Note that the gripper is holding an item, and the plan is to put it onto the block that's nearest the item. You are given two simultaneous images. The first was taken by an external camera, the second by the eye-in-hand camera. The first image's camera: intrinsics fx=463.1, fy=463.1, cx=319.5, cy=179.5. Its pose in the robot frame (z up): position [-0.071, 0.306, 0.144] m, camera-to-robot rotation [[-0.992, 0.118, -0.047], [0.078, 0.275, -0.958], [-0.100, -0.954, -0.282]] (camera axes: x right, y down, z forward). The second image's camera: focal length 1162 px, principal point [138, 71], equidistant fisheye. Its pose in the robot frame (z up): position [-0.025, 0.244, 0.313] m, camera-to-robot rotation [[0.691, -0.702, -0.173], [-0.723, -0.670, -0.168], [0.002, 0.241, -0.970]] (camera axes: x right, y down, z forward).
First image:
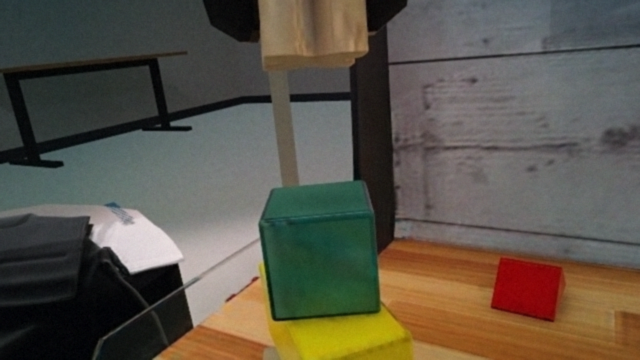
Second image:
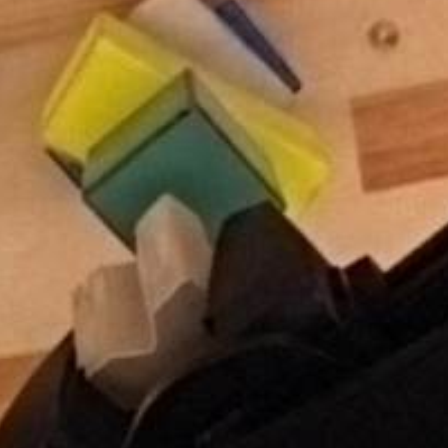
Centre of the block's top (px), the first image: [316, 197]
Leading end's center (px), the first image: [312, 62]
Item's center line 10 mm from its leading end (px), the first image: [309, 21]
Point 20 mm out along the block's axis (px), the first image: [308, 127]
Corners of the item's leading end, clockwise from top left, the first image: [263, 57], [370, 51], [350, 66], [263, 71]
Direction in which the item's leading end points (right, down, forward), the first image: [0.07, 0.99, 0.11]
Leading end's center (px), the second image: [172, 283]
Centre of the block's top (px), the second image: [184, 204]
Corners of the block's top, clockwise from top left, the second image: [77, 198], [195, 101], [290, 209], [174, 301]
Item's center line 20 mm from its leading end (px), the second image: [189, 355]
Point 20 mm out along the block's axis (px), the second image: [189, 243]
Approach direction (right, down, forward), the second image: [0.00, -0.24, 0.97]
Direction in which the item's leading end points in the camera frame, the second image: [-0.10, -0.38, 0.92]
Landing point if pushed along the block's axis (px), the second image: [166, 204]
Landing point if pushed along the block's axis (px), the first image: [326, 199]

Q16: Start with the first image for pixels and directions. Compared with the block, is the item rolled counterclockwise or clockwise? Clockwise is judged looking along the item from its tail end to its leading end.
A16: Counterclockwise

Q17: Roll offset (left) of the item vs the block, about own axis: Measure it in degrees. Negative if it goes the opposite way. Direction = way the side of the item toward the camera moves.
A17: -9

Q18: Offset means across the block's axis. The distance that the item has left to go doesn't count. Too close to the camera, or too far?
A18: Too close.

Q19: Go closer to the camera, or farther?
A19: Farther.

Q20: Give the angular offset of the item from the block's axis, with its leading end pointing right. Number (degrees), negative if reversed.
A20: -2

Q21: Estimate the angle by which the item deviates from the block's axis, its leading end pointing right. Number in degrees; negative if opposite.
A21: -2

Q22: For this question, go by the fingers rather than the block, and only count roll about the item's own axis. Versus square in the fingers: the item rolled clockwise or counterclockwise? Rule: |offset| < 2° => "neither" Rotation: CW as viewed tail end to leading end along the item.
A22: Counterclockwise

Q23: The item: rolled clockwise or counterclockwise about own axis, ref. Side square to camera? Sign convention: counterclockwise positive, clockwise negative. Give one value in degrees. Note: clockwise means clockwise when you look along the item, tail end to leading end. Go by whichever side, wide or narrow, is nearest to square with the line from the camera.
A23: 7

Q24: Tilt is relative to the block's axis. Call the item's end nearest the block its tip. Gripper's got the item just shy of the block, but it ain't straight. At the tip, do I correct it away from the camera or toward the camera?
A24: Away

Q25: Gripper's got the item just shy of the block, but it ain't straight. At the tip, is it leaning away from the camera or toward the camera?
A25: Toward

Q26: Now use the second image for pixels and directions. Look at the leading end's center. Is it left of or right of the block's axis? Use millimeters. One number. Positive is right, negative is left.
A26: -3

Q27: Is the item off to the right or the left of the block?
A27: It's off to the left.

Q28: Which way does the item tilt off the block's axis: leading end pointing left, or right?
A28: Left

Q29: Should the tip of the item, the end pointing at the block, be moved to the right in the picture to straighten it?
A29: Yes
